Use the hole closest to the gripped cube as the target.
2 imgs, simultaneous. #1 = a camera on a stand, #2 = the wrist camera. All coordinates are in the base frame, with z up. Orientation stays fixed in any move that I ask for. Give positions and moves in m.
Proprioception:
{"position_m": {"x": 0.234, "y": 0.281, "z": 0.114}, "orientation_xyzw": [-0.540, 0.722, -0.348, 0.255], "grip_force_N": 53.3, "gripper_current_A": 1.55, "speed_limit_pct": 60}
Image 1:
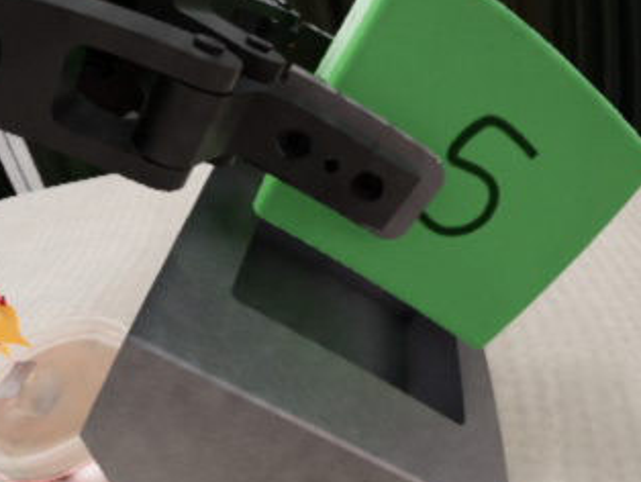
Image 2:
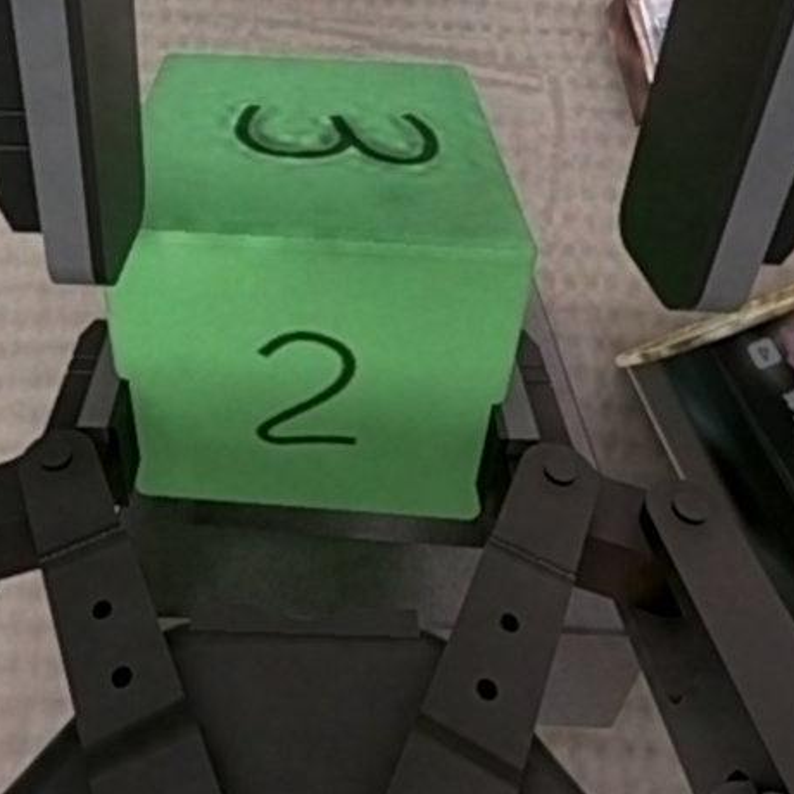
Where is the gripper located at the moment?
{"x": 0.234, "y": 0.281, "z": 0.114}
